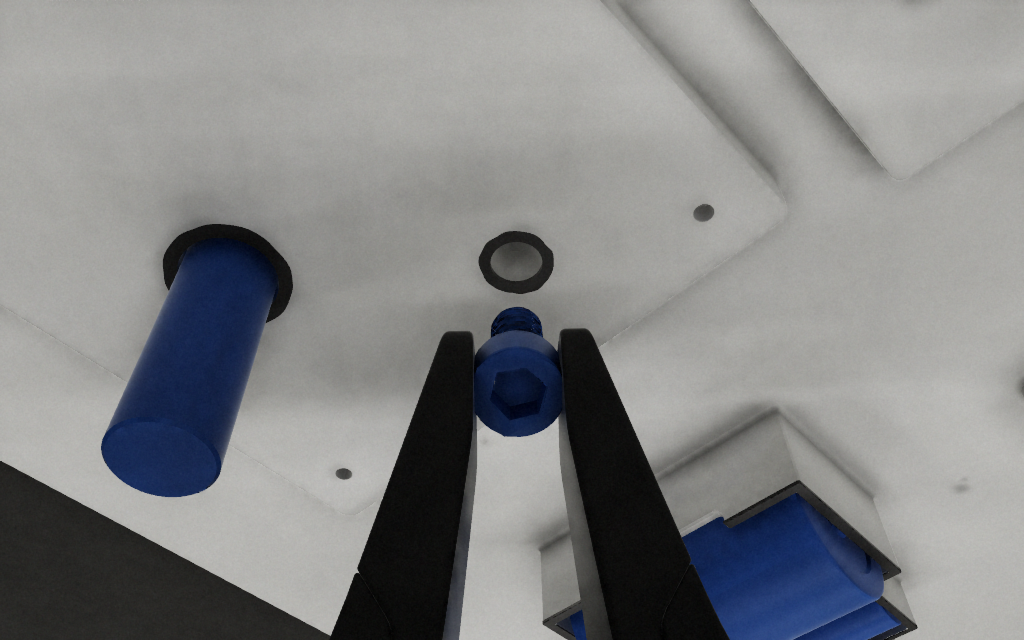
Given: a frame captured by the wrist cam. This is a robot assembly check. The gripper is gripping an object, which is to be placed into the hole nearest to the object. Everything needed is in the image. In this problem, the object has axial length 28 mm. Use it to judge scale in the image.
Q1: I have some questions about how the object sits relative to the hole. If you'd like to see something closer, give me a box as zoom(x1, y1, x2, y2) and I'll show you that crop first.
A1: zoom(330, 100, 720, 490)
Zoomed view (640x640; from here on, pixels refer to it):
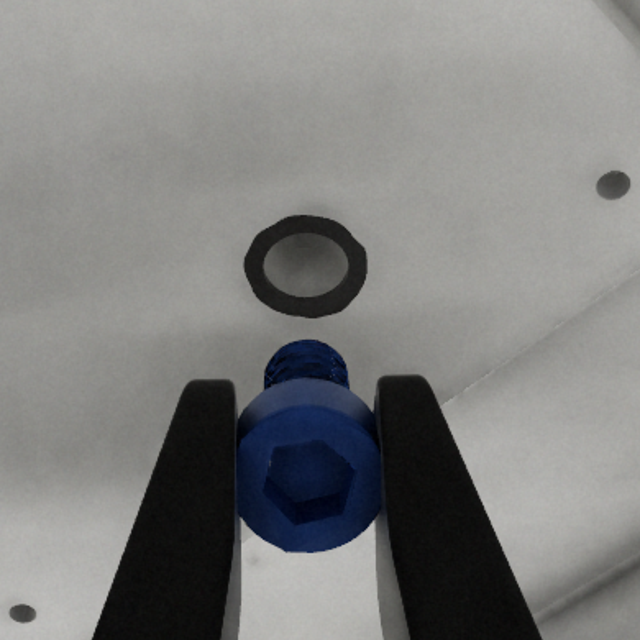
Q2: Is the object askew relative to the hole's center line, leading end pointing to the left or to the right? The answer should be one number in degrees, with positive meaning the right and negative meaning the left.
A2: 0
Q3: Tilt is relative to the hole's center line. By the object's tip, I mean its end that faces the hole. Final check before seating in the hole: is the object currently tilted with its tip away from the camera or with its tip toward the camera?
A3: It is tilted with its tip 22° away from the camera.
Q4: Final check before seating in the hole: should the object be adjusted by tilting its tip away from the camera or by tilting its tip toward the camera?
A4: It should be adjusted by tilting its tip 22° toward the camera.
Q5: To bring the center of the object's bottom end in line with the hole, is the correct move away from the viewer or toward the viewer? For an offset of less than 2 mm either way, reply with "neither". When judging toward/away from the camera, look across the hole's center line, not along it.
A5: Toward
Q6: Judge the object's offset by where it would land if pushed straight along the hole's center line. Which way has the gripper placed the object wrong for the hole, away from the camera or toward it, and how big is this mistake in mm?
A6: Away from the camera, 2.5 mm.
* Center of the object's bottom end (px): (306, 377)
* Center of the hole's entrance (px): (305, 268)
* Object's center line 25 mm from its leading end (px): (308, 468)
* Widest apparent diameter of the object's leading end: 84 px
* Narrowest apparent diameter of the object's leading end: 79 px
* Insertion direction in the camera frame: [-0.01, -0.62, 0.78]
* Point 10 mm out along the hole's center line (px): (307, 327)
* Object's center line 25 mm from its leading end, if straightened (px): (310, 565)
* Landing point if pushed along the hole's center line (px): (304, 287)
